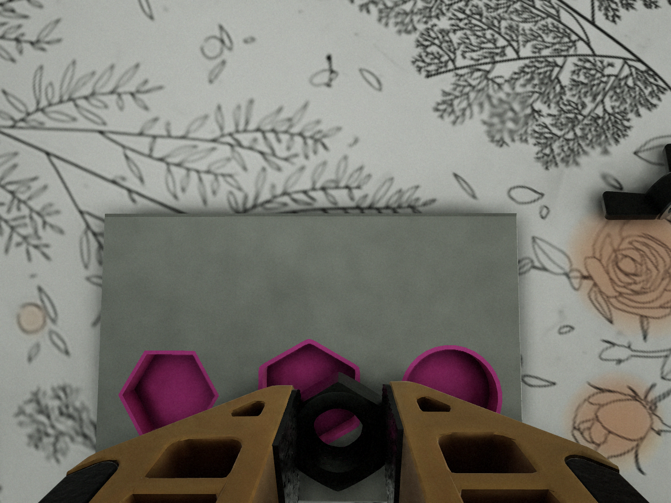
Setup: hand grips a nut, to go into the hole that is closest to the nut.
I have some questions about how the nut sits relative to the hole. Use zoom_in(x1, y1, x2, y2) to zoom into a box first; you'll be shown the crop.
zoom_in(210, 243, 470, 503)
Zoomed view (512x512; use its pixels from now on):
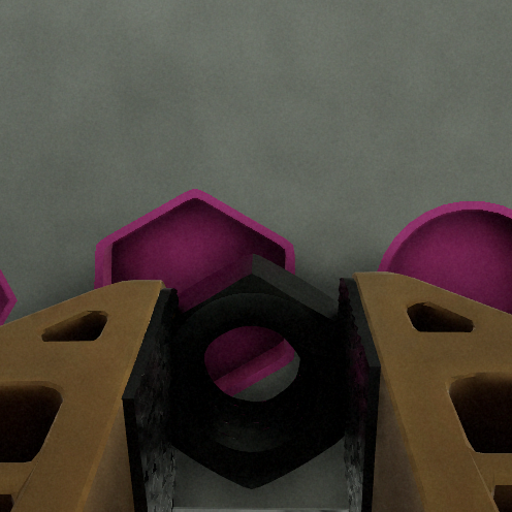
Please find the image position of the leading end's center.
[252, 348]
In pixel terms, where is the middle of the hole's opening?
[194, 301]
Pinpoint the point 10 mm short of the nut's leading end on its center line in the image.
[251, 382]
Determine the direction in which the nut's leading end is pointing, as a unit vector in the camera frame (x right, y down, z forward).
[0.02, 0.03, 1.00]
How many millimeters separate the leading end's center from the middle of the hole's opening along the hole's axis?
Can't tell exactly from nearly end-on: about 8 to 20 mm. A look from the side would settle it.
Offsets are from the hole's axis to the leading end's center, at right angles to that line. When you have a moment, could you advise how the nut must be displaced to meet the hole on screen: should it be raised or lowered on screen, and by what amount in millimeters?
Raised, 2.5 mm
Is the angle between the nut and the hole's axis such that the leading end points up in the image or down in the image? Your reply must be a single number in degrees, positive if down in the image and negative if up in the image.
-3
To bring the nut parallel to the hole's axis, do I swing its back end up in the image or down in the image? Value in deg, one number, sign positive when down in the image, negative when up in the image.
-3
